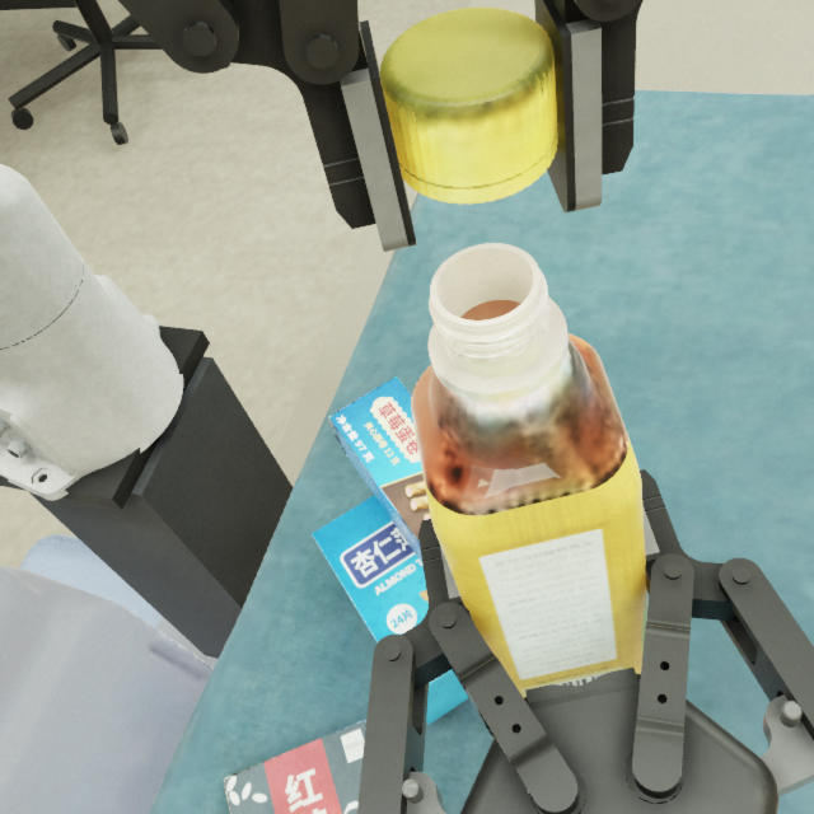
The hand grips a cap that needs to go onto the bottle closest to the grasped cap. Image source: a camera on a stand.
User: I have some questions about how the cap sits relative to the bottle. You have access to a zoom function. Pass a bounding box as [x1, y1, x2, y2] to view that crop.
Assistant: [200, 0, 680, 480]
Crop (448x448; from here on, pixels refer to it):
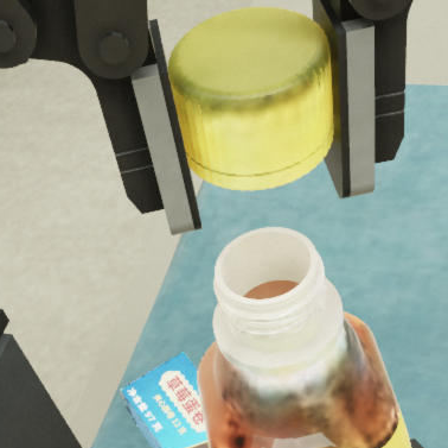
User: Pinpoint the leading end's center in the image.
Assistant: (257, 141)
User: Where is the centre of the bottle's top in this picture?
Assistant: (265, 264)
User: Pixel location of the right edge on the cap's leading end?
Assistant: (332, 127)
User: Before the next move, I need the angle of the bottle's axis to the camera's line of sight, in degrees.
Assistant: 44°
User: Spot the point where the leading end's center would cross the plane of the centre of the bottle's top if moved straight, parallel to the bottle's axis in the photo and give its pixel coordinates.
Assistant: (280, 259)
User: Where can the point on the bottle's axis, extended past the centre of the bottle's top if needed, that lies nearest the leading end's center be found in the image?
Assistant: (240, 147)
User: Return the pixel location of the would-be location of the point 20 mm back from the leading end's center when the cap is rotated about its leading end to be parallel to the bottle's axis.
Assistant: (241, 56)
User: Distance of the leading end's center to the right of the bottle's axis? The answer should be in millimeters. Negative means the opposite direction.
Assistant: 3.8
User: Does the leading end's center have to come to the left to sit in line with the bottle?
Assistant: Yes
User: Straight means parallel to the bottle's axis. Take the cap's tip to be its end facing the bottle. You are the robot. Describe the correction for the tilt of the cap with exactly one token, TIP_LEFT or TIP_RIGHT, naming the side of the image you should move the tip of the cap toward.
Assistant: TIP_RIGHT
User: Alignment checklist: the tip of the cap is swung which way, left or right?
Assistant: left
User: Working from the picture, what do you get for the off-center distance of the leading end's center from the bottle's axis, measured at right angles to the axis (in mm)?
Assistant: 3.8 mm
